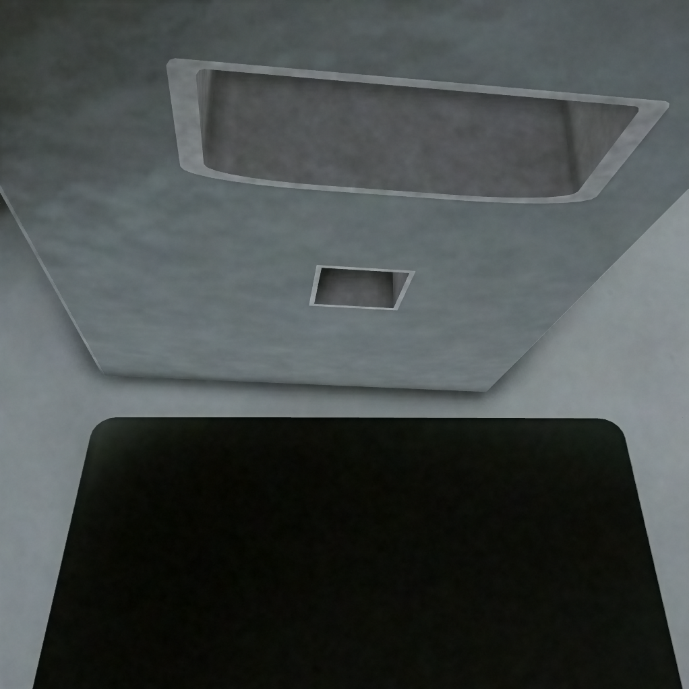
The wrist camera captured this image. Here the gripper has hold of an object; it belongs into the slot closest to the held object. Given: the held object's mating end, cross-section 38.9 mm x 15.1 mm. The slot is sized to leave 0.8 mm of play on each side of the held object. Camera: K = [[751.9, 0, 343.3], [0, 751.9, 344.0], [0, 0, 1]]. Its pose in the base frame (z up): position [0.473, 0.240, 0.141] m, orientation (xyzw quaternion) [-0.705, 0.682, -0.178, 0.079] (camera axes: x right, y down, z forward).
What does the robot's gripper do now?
Tilt the object's tail end 13.4° away from the camera, pivoting on its leading end. Roll it 8.6° clockwise, as seen from its tail end. Move the object 5.0 mm right and 2.8 mm away from the camera. Then slide it straight in.
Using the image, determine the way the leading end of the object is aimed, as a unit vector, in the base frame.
[0.97, -0.04, -0.23]
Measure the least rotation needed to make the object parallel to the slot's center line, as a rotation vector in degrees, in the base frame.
[0, -13, 2]
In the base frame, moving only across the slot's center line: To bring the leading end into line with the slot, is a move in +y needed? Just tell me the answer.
No
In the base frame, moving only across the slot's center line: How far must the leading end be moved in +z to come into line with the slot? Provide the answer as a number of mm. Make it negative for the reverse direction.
-1.8
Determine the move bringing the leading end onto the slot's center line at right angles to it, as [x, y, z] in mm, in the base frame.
[0.0, -5.4, -1.8]
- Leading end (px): [355, 458]
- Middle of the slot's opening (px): [407, 144]
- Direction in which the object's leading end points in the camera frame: [0.01, -0.83, 0.56]
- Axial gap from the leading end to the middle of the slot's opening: 32.1 mm
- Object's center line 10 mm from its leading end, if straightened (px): [355, 587]
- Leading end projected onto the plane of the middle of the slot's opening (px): [356, 128]
